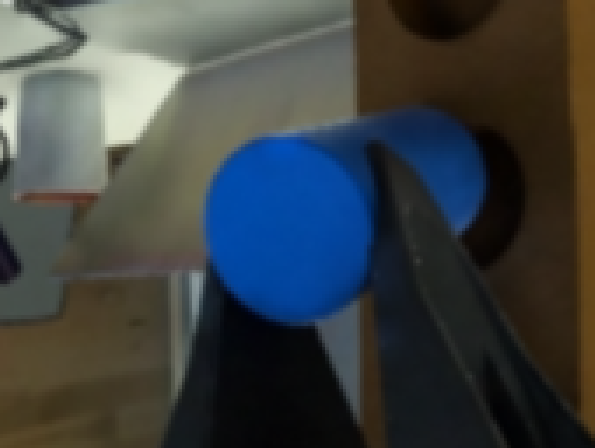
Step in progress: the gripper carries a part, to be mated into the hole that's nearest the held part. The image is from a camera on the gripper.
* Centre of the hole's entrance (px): (455, 197)
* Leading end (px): (419, 176)
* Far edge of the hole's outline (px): (392, 189)
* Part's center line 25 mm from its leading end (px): (373, 195)
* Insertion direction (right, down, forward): [0.70, 0.03, 0.72]
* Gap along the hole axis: 9.0 mm
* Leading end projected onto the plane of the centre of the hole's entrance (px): (442, 179)
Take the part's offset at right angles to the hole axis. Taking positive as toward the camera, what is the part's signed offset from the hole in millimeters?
-3.9 mm
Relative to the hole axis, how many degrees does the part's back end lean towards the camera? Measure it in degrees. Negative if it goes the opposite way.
16
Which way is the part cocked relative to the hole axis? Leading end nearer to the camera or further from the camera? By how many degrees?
16° further
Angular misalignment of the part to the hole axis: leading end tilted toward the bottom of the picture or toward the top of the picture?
Up
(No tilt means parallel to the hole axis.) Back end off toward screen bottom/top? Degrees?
Toward screen bottom, 11°
